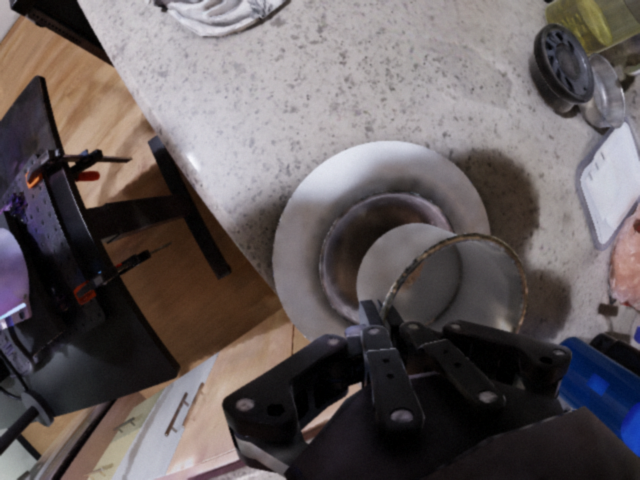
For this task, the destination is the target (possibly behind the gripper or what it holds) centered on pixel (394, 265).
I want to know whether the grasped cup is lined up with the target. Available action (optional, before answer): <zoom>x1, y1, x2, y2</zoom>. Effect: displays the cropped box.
<zoom>310, 150, 540, 380</zoom>
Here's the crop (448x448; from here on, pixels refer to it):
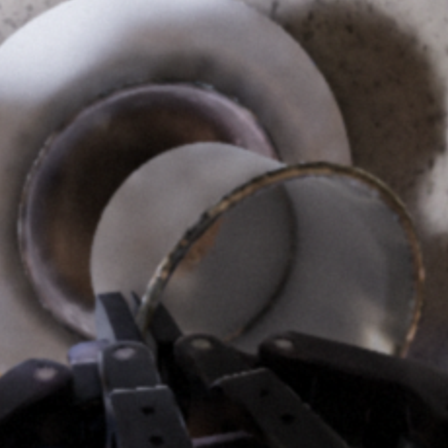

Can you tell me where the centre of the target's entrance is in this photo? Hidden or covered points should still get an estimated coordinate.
(164, 225)

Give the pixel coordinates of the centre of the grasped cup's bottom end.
(199, 254)

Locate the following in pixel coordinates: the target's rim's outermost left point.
(23, 228)

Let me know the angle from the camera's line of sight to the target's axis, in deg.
24 degrees

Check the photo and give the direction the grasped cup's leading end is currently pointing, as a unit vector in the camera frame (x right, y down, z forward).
[-0.07, -0.18, 0.98]

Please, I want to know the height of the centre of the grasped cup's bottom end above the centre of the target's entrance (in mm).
32.0 mm

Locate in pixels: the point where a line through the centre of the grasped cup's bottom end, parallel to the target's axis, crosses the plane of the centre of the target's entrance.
(174, 232)

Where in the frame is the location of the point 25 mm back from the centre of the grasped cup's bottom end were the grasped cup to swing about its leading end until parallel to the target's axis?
(222, 274)

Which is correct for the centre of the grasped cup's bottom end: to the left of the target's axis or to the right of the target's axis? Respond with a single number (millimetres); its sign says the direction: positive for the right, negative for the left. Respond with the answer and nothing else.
+5.3

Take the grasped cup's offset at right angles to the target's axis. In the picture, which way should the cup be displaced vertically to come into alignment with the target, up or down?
Up
